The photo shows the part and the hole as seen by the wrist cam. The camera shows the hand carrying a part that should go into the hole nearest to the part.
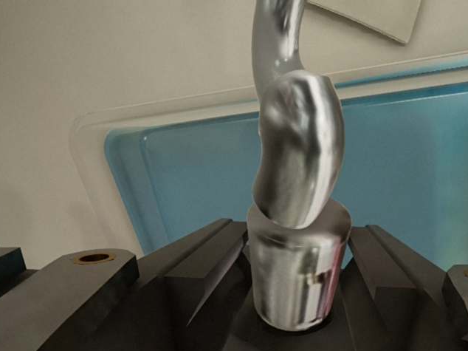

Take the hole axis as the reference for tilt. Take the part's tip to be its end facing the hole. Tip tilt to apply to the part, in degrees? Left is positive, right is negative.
-6°

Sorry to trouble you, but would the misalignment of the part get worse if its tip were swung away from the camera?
Yes

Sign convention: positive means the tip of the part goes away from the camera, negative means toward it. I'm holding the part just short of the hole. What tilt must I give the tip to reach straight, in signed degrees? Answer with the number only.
-20

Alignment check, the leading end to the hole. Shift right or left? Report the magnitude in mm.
0.3 mm right

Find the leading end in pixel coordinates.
(292,300)

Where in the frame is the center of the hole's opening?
(294,312)

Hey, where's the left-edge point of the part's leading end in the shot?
(253,300)

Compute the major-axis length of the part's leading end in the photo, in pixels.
77

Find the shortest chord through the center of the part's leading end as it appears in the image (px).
59

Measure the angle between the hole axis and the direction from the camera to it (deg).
58

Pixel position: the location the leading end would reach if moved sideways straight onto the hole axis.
(293,299)

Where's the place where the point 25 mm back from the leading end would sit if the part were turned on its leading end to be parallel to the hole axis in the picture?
(287,240)

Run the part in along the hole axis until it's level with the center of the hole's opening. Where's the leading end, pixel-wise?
(293,312)
